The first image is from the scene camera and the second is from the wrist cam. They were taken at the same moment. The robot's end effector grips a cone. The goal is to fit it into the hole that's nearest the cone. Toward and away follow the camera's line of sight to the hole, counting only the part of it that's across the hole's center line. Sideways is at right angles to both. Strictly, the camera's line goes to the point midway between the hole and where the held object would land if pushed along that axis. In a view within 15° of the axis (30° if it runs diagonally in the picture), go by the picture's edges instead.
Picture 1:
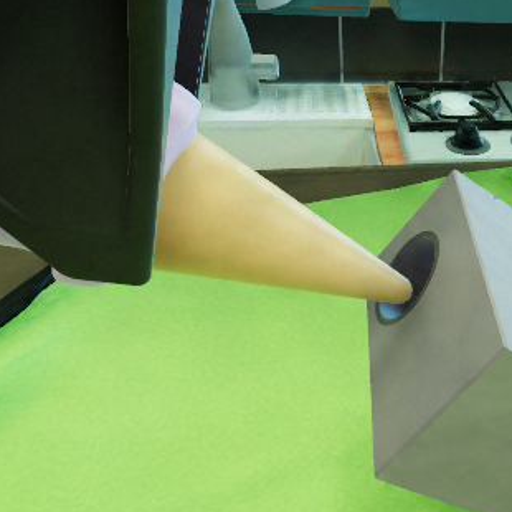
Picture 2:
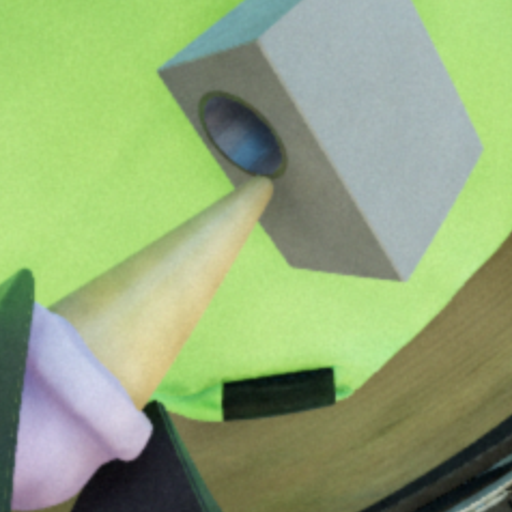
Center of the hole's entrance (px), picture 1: [406, 276]
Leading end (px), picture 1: [410, 294]
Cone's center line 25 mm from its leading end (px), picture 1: [310, 254]
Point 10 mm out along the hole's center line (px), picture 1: [372, 258]
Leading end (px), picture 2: [268, 179]
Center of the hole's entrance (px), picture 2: [241, 137]
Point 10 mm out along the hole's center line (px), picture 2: [213, 164]
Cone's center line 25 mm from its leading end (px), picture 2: [194, 256]
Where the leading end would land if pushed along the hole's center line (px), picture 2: [273, 174]
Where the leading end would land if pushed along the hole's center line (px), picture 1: [417, 298]

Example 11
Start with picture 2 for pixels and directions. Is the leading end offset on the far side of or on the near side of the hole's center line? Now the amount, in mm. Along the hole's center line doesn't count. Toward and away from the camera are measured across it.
2.2 mm to the far side

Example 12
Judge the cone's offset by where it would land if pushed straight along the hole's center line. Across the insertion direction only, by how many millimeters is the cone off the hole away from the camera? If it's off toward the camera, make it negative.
+2.2 mm

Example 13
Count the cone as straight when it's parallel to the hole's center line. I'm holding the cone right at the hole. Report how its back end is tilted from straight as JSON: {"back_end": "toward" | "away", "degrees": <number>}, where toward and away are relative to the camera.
{"back_end": "away", "degrees": 6}

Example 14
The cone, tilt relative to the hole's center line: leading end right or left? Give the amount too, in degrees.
0 degrees

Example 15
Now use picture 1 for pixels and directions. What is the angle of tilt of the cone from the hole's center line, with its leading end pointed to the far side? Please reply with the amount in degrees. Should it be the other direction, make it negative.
-1
